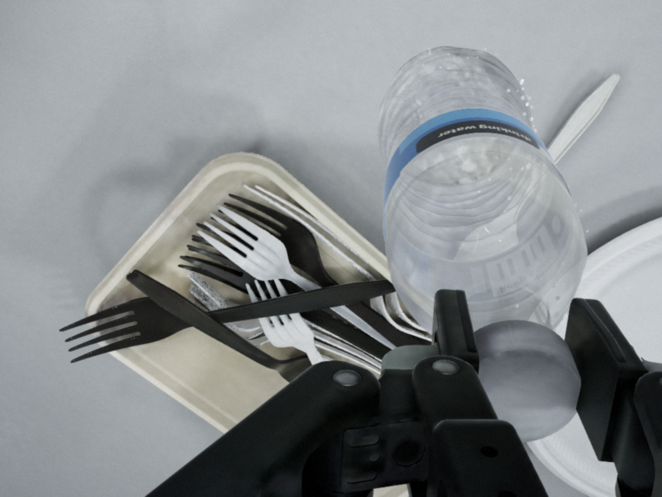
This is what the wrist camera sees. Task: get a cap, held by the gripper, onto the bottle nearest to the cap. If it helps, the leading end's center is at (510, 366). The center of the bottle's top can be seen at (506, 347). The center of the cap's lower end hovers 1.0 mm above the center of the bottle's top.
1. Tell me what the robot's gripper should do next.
Shift the cap 0.0052 m toward the viewer. Then slide it straight on.
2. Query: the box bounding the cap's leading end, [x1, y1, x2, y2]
[450, 318, 572, 410]
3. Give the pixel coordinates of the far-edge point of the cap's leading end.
(521, 409)
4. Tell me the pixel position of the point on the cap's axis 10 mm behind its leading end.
(517, 393)
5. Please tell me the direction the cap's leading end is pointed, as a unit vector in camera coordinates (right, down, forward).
[0.08, -0.49, 0.87]
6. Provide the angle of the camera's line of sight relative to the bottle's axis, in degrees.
38
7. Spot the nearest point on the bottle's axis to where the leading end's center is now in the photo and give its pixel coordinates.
(506, 350)
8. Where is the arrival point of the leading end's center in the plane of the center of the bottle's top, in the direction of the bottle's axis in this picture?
(510, 363)
